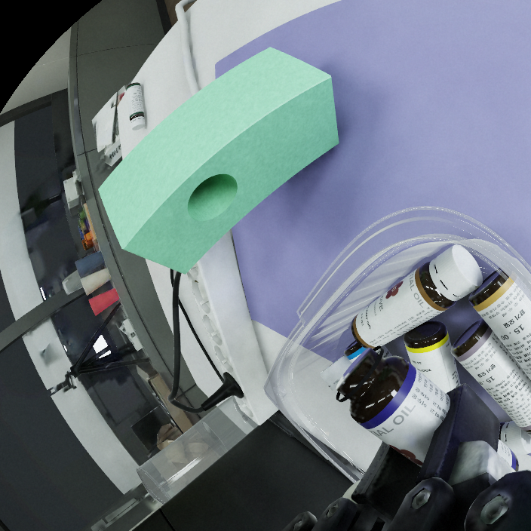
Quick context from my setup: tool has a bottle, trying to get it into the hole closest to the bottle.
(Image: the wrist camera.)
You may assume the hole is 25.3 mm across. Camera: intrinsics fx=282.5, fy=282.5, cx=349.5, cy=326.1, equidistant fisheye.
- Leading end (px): (353, 368)
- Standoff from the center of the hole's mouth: 91.6 mm
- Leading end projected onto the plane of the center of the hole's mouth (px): (195, 182)

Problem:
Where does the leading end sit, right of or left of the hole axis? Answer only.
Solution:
Left

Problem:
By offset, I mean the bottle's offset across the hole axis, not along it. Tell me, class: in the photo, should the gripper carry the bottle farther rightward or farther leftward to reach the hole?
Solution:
It should carry it farther rightward.
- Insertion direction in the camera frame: [-0.66, -0.74, 0.07]
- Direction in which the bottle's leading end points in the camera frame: [-0.77, -0.64, -0.07]
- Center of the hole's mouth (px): (213, 198)

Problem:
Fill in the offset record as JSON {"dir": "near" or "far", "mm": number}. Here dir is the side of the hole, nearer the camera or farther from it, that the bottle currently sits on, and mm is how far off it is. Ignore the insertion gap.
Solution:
{"dir": "near", "mm": 15.0}
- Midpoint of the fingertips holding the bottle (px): (444, 421)
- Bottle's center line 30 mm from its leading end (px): (424, 425)

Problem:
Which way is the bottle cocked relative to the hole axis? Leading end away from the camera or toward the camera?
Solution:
Toward

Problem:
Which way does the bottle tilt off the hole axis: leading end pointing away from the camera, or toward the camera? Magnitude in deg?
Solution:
Toward, 7°

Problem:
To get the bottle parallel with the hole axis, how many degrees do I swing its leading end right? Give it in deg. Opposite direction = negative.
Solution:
9
